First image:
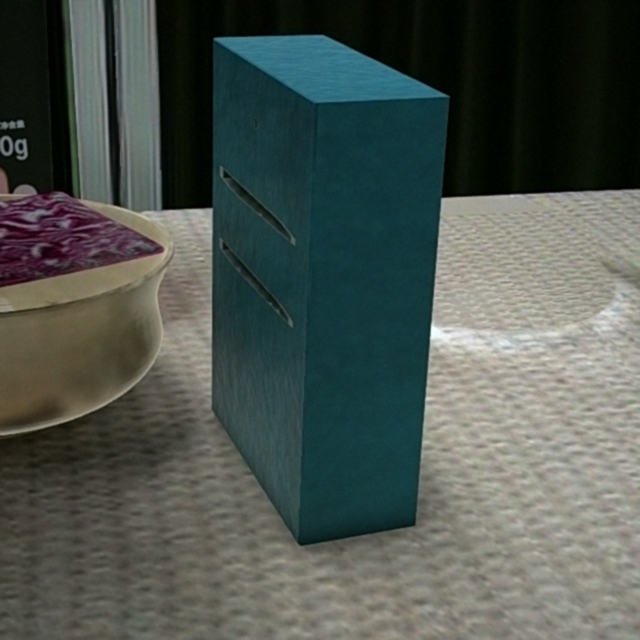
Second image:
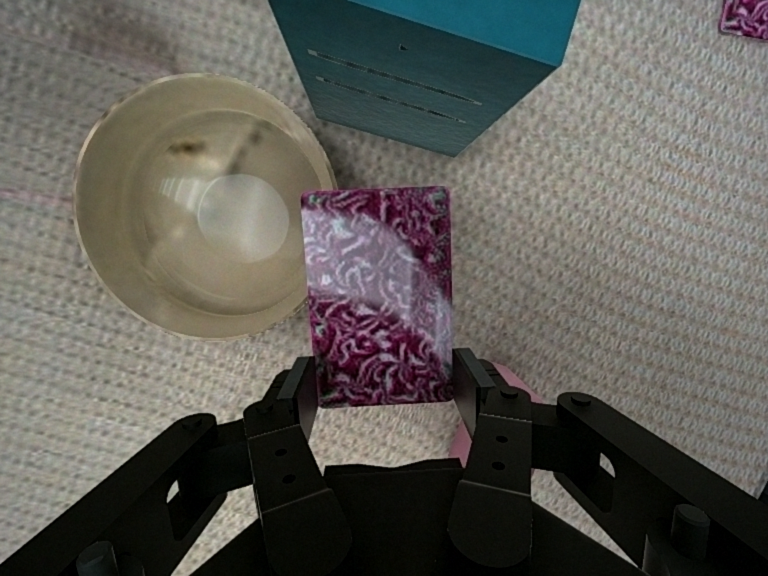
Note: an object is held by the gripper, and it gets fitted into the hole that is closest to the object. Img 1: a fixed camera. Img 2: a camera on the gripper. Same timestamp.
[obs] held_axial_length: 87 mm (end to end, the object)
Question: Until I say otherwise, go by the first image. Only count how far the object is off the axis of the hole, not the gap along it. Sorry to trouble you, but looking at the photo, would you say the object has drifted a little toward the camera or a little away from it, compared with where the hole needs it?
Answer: toward

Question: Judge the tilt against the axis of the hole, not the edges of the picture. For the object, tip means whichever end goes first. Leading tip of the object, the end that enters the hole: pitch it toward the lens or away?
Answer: Toward the lens

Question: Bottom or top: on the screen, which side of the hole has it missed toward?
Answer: bottom

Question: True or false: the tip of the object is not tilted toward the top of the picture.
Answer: False

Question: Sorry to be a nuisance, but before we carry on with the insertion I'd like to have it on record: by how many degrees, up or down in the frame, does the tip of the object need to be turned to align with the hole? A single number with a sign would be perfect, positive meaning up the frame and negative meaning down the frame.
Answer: -5°
